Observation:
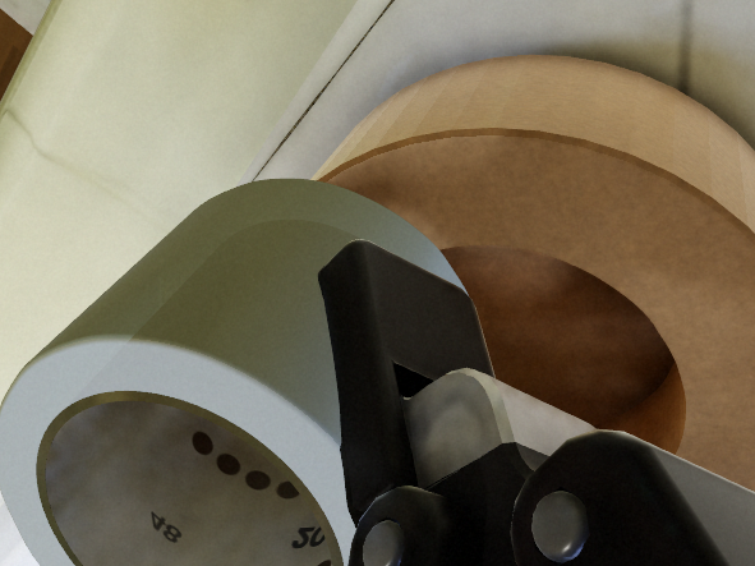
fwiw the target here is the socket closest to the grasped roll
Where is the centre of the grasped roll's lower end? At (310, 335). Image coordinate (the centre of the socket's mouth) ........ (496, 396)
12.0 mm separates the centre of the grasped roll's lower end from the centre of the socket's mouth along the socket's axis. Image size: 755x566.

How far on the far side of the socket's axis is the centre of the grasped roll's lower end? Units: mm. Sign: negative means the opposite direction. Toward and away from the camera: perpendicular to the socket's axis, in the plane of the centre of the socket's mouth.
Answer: -4.6
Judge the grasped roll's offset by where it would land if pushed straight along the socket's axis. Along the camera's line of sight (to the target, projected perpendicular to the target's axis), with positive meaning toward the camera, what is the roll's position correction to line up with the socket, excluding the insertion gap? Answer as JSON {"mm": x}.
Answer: {"mm": -4.6}
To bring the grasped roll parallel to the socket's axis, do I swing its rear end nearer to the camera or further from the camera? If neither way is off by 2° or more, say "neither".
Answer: neither
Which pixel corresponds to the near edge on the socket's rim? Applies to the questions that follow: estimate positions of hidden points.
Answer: (568, 262)
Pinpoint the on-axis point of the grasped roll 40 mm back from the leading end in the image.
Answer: (207, 494)
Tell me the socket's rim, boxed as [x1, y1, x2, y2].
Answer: [333, 245, 685, 526]
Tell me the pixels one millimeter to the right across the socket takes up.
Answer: 6.1
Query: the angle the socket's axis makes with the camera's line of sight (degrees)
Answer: 38°
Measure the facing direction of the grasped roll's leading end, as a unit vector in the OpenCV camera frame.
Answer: [0.40, -0.45, 0.80]
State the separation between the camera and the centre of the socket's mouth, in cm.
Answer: 16.2 cm
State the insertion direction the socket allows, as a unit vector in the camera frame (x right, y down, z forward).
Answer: [0.40, -0.46, 0.79]
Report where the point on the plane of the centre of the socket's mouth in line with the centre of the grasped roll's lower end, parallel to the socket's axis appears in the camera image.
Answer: (333, 299)
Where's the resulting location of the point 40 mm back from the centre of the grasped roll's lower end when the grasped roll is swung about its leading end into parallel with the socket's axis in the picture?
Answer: (208, 498)
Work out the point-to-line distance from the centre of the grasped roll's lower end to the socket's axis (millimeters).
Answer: 32.4 mm
